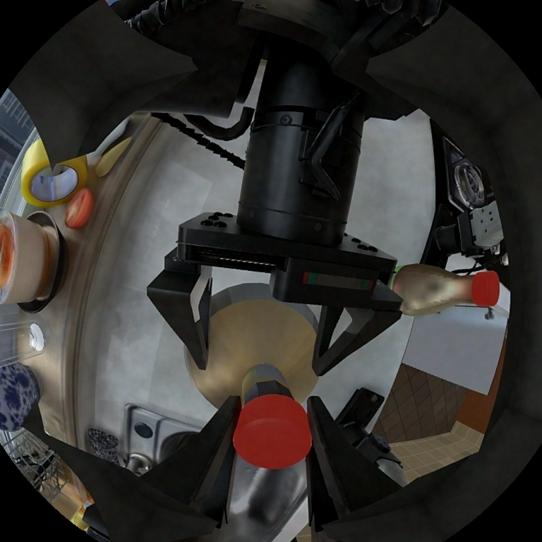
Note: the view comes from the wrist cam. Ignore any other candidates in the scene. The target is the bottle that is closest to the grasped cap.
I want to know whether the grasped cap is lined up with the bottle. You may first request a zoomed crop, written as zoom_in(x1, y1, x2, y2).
zoom_in(230, 360, 340, 470)
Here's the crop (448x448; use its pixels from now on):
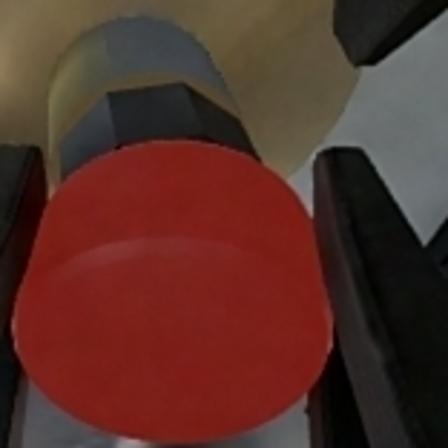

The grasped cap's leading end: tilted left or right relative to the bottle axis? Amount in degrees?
11° right

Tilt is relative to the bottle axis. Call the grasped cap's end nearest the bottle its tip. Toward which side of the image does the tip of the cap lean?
Right

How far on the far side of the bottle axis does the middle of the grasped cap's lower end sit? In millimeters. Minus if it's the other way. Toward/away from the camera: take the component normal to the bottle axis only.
0

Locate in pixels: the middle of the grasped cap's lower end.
[176, 244]

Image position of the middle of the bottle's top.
[171, 224]

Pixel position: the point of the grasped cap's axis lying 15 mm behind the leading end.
[172, 324]

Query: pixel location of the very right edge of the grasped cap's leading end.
[310, 219]

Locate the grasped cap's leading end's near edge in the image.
[144, 136]

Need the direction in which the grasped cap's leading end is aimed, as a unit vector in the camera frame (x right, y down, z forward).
[0.03, 0.03, 1.00]

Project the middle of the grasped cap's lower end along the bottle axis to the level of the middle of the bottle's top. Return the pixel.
[170, 224]

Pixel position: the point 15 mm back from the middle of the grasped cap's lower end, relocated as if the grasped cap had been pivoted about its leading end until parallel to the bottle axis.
[199, 319]

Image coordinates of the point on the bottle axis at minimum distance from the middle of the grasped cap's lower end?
[177, 244]
